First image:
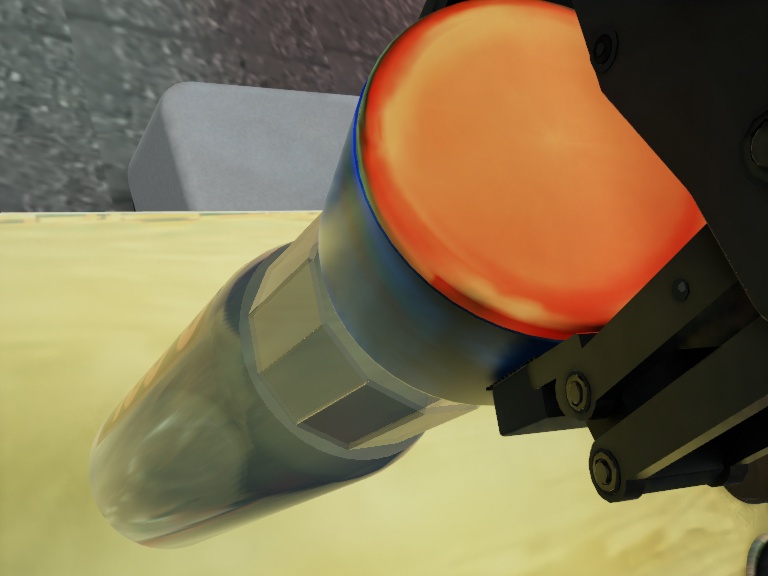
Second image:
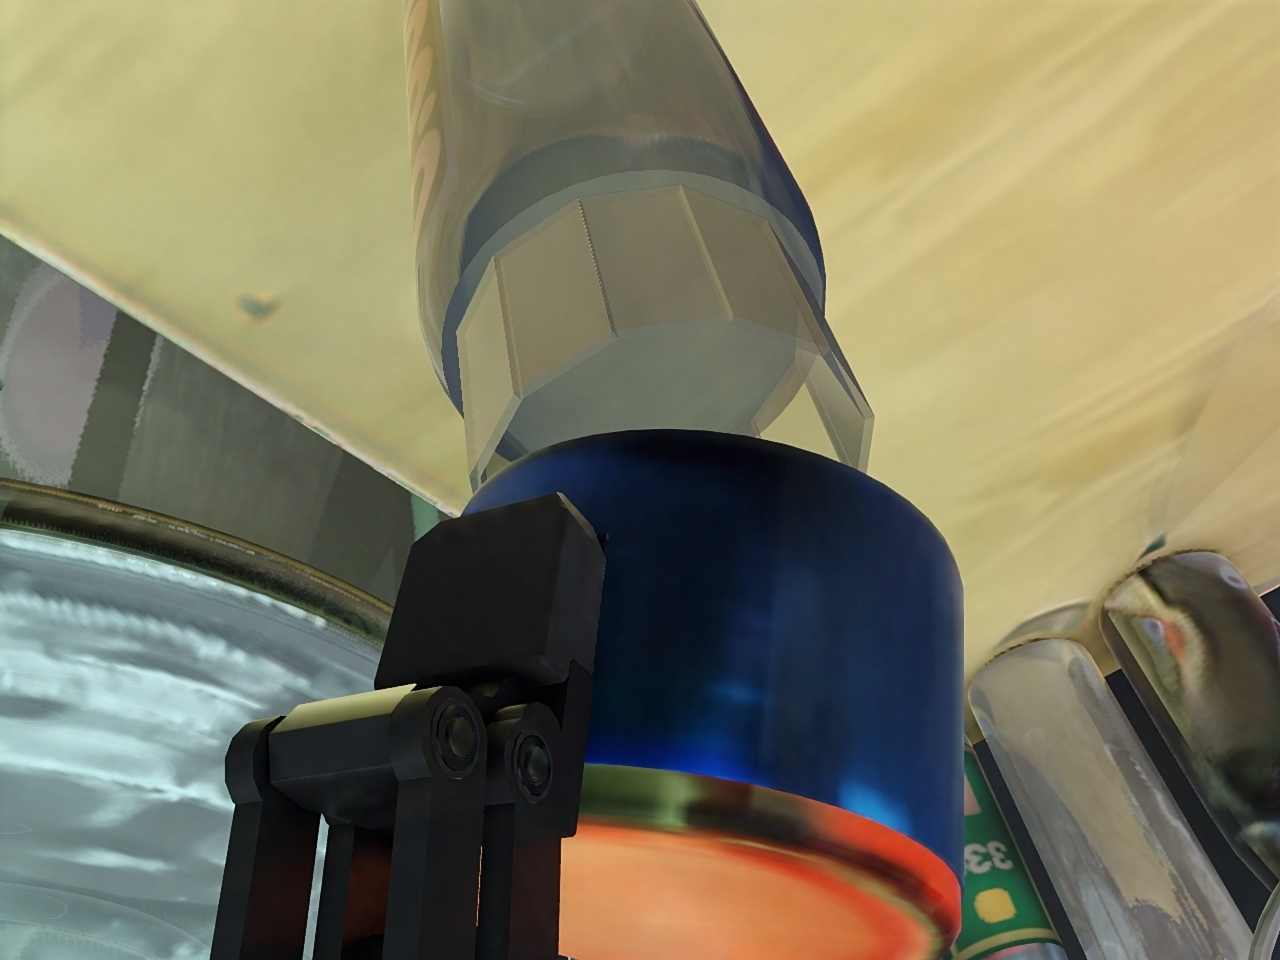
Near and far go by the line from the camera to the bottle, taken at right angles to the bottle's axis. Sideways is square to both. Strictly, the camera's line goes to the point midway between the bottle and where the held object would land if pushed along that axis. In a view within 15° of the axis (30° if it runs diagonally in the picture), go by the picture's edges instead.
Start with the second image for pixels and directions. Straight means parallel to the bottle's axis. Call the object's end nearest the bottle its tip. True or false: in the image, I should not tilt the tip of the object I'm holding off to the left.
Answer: False

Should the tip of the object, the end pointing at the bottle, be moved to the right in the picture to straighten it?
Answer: No

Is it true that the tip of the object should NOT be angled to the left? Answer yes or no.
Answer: no

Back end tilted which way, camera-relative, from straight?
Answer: Away from the camera.
